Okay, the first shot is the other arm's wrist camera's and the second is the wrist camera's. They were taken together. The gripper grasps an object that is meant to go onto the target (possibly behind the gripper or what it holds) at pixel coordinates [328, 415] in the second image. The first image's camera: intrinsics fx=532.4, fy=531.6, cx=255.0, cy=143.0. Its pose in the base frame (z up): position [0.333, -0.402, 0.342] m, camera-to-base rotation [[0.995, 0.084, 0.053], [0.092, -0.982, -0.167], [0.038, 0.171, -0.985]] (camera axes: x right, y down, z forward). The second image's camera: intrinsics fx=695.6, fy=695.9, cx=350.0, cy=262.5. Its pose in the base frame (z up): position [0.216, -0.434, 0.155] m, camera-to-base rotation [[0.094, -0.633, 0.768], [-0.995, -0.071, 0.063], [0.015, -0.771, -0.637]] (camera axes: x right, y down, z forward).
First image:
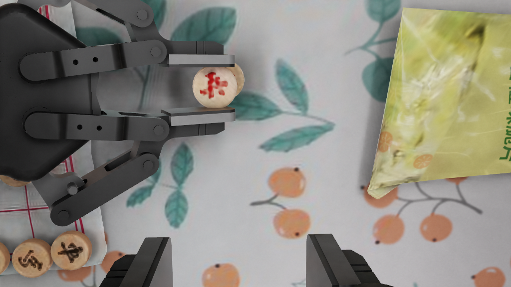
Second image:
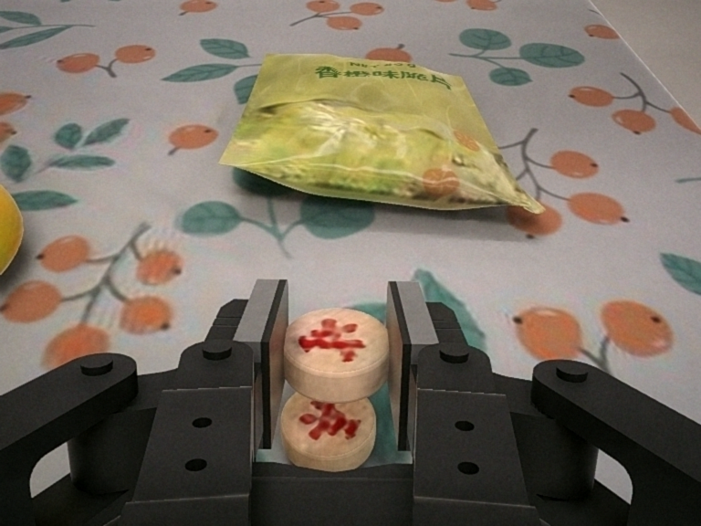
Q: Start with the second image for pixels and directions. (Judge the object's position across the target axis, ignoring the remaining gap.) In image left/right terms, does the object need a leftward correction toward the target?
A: Yes

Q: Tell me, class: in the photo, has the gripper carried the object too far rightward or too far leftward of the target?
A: It has carried it too far rightward.

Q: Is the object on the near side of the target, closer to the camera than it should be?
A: Yes

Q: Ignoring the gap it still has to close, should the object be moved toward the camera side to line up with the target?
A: No

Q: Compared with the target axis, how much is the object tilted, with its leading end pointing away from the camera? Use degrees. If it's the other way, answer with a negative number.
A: -9.0

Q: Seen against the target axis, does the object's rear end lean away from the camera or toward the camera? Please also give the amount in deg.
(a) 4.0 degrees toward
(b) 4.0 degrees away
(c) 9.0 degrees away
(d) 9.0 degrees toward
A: c
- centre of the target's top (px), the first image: [224, 80]
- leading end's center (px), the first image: [213, 86]
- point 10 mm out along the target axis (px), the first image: [223, 81]
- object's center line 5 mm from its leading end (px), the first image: [214, 86]
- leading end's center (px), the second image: [336, 369]
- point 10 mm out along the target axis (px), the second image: [328, 390]
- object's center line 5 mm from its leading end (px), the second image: [336, 352]
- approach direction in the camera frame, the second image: [-0.01, 0.77, 0.64]
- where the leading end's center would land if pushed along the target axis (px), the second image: [336, 433]
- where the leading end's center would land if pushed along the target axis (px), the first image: [215, 83]

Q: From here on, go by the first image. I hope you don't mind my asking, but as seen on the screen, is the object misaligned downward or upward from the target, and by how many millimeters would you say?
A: Downward, 2.2 mm

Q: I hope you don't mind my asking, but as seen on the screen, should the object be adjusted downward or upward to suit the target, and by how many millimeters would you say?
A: Upward, 2.2 mm
